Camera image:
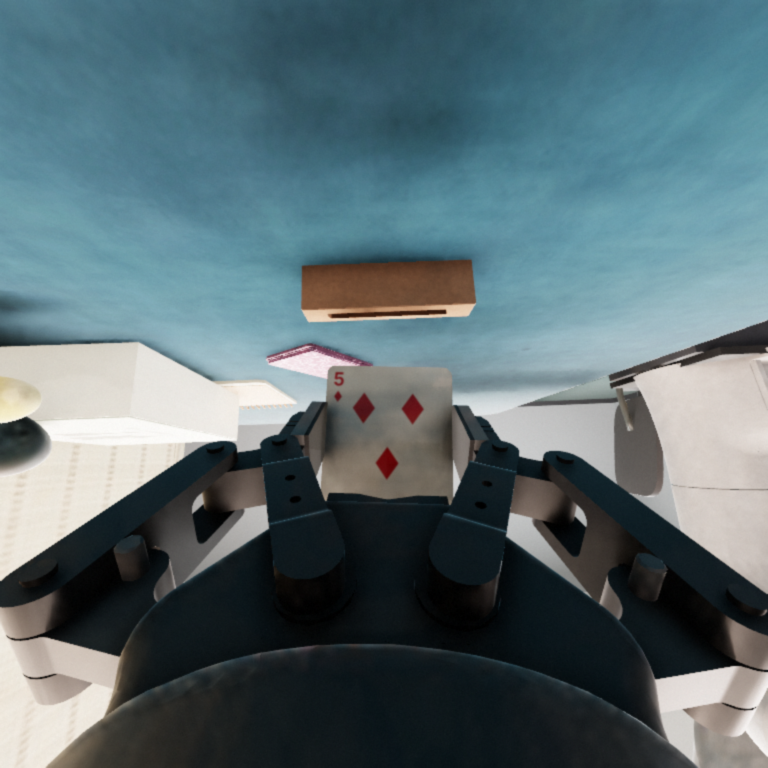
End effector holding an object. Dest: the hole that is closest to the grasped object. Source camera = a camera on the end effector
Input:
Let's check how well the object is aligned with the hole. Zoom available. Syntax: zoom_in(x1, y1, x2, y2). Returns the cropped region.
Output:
zoom_in(230, 230, 530, 530)
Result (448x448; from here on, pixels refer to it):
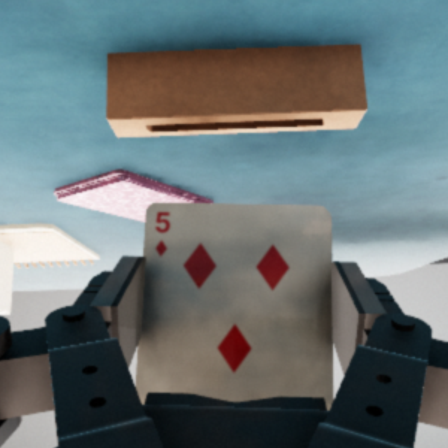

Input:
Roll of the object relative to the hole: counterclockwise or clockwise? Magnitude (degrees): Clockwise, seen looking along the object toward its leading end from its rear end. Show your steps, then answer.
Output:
Across its leading end, its midline runs from (150, 203) to (328, 206)
Matched to the hole, that would run from (150, 202) to (328, 207)
So it's rolled about 1° counterclockwise
Answer: 1° counterclockwise

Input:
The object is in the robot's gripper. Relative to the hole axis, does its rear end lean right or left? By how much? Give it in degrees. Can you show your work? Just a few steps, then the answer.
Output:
Leading end at (239, 204)
50 mm back along its center line: (235, 369)
If it were straight, that would be at (247, 369)
The difference has a component of 11.5 px left
At about 3.4 px/mm, that's 11.5 / 3.4 = 3.4 mm
Its rear end leans asin(3.4 / 50) = 4° that way, so its leading end points right
Answer: 4° left

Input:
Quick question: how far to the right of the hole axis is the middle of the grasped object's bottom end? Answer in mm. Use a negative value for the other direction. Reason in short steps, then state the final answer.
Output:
Leading end at (239, 204), hole at (235, 125)
Gap along the axis ≈ 27.7 mm
Pushed straight in, it lands at (235, 122)
Its miss has a component of 0.2 px left
Scale that way ≈ 3.05 px/mm
Offset = 0.2 / 3.05 = 0.1 mm
Answer: -0.1

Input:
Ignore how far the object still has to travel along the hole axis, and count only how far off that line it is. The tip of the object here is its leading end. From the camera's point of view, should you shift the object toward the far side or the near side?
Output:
The far side

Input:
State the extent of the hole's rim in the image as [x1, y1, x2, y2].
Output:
[145, 119, 323, 131]

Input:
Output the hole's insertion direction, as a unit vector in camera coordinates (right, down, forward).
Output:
[-0.04, -0.98, 0.21]

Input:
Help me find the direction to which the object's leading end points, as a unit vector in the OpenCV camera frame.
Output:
[0.03, -0.98, 0.20]
